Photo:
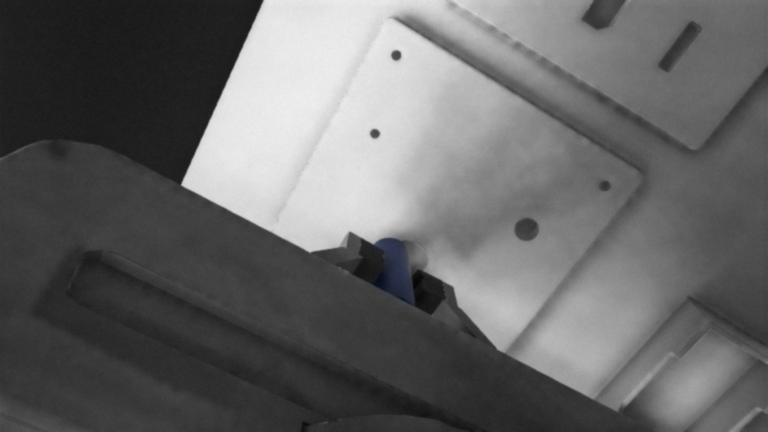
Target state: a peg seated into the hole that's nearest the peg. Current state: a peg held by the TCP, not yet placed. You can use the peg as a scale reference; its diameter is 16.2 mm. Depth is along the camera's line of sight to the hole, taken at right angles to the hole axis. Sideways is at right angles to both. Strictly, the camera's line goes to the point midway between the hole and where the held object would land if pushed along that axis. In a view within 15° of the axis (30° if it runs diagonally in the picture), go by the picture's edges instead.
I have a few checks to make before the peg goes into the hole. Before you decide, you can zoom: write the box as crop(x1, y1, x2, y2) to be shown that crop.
crop(320, 200, 450, 330)
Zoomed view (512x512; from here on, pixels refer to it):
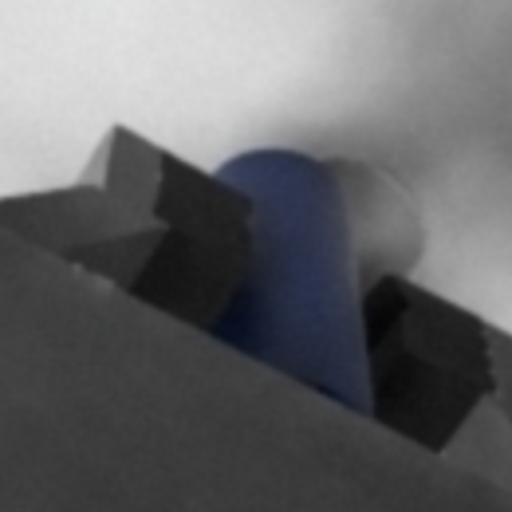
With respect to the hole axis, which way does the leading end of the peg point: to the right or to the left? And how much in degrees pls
left, 13°
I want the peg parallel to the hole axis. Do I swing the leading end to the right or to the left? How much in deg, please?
right, 13°
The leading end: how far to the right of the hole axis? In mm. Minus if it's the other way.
-7.4
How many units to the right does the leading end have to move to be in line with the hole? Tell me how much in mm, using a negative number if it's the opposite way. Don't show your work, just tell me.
7.4
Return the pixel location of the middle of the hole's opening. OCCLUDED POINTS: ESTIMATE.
[341, 239]
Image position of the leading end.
[271, 219]
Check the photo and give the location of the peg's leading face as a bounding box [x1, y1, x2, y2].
[193, 146, 350, 289]
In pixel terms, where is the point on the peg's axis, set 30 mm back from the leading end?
[275, 357]
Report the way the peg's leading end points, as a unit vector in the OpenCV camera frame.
[0.00, -0.34, 0.94]
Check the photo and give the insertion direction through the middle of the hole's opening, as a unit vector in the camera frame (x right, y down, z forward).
[0.20, -0.25, 0.95]
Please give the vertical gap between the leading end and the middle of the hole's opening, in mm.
2.1 mm
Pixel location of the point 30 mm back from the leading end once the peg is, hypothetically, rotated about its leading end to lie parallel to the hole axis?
[206, 329]
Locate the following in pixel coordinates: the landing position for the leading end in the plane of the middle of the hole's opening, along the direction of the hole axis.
[275, 212]
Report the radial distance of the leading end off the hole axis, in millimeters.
7.4 mm
